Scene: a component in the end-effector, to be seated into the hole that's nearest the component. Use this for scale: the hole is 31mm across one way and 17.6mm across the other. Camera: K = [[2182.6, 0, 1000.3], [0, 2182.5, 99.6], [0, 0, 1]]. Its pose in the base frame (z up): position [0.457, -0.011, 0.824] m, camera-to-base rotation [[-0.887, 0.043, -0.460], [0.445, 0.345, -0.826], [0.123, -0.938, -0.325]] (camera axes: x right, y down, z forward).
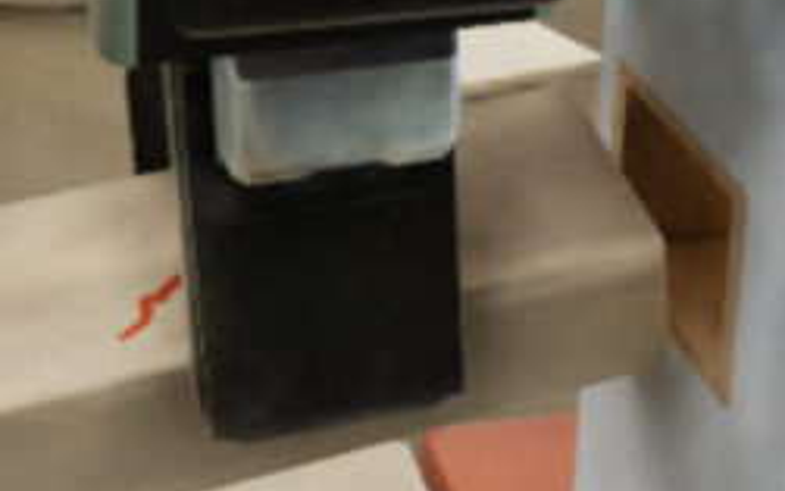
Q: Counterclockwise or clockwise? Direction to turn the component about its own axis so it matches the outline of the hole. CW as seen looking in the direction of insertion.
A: counterclockwise
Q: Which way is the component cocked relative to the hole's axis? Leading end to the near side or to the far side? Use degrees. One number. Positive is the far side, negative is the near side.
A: -4
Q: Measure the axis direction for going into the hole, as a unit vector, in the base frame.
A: [-1.00, 0.00, 0.00]
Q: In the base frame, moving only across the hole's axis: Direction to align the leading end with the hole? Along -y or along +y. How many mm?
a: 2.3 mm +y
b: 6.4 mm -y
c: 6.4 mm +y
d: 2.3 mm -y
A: c
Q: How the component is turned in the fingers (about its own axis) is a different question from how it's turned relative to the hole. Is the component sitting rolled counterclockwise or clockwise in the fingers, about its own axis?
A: clockwise
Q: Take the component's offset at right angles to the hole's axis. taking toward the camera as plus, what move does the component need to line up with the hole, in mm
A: +6.7 mm
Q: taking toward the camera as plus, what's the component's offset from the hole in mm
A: -6.7 mm
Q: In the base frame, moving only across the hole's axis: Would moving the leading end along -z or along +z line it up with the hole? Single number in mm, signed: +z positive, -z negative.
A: 2.0
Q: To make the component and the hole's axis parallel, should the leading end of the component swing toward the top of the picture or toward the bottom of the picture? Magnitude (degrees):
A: down, 10°
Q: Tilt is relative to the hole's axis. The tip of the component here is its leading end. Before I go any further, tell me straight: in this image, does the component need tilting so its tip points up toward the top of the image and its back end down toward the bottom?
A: No
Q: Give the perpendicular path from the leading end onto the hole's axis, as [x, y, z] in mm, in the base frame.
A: [0.0, 6.4, 2.0]
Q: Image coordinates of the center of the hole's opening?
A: (670, 223)
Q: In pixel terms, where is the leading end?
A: (619, 219)
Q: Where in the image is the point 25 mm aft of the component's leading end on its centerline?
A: (361, 282)
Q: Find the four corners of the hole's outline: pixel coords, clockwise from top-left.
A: (626, 82), (733, 199), (717, 378), (615, 243)
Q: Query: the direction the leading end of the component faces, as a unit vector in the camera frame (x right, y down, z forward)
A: [0.89, -0.21, 0.41]
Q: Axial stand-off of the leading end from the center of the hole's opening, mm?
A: 2.9 mm
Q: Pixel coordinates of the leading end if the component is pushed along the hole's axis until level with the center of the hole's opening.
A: (647, 217)
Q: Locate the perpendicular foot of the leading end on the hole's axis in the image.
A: (640, 225)
